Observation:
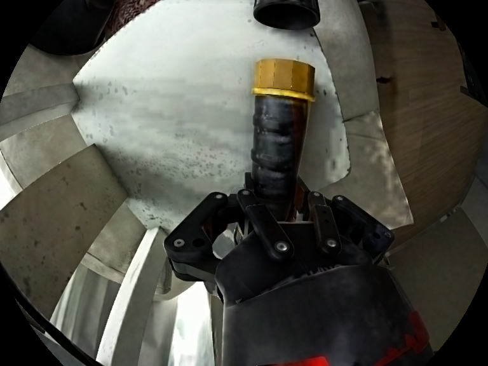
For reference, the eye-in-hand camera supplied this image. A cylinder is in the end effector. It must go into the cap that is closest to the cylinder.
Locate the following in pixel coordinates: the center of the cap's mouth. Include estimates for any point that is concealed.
x=286, y=17

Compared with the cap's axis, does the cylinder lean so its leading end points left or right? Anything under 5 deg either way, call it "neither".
neither

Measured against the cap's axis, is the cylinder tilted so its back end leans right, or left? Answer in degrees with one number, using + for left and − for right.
1

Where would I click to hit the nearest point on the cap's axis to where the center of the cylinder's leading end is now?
x=285, y=64

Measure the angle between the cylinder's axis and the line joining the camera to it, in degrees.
78

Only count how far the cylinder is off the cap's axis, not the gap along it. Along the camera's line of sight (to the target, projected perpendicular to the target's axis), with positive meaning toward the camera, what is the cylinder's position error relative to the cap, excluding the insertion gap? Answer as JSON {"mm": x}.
{"mm": -3.2}

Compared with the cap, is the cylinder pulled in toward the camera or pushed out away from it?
Pushed out

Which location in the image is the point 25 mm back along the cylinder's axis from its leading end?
x=283, y=95

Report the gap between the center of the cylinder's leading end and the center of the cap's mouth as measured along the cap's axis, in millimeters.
42.7

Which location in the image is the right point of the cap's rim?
x=317, y=21

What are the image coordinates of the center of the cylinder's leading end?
x=285, y=65
